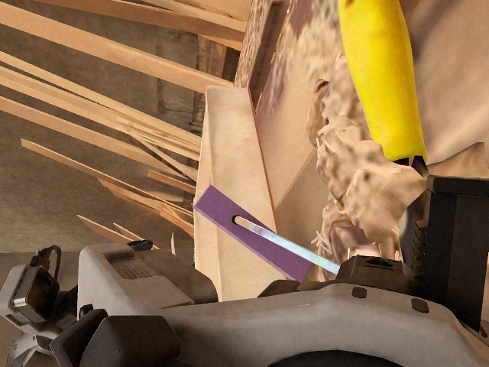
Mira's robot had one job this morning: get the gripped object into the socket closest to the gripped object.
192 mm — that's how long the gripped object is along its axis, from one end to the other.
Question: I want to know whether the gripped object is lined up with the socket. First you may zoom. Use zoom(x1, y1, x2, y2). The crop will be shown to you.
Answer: zoom(170, 170, 270, 270)
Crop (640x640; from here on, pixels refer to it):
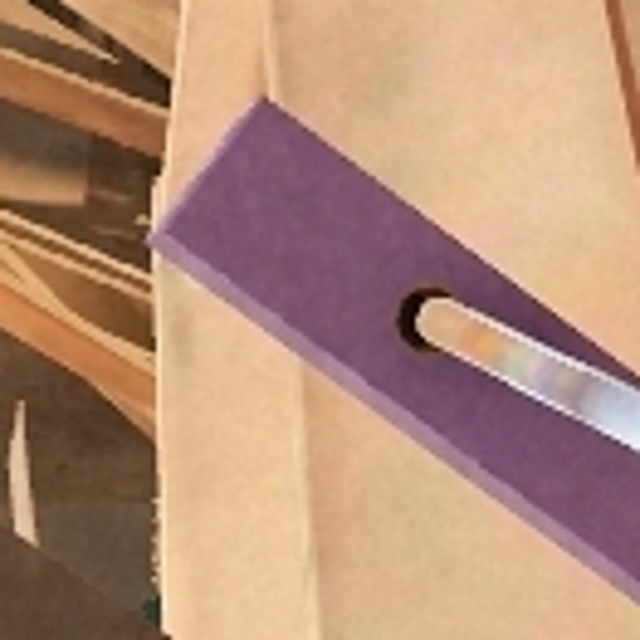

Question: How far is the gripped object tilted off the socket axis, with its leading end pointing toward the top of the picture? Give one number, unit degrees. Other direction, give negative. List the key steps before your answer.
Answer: Leading end at [433, 317]
50 mm back along its center line: [595, 398]
If it were straight, that would be at [517, 311]
The difference has a component of 86.6 px toward the bottom of the picture
At about 8.49 px/mm, that's 86.6 / 8.49 = 10.2 mm
Its back end leans asin(10.2 / 50) = 12° that way, so its leading end points toward the top of the picture
Final answer: 12

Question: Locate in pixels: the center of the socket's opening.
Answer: [429, 320]

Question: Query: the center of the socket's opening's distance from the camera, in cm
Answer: 29.3 cm

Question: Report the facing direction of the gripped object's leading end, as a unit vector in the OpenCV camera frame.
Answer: [-0.41, -0.09, 0.91]

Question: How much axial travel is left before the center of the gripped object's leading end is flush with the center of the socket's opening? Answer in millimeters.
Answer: Can't tell exactly from nearly end-on: about 0 to 14 mm. A look from the side would help.

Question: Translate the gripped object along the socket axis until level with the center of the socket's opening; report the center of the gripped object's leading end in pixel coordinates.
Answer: [432, 317]

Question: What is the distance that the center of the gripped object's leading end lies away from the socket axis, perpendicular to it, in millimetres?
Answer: 0.5 mm
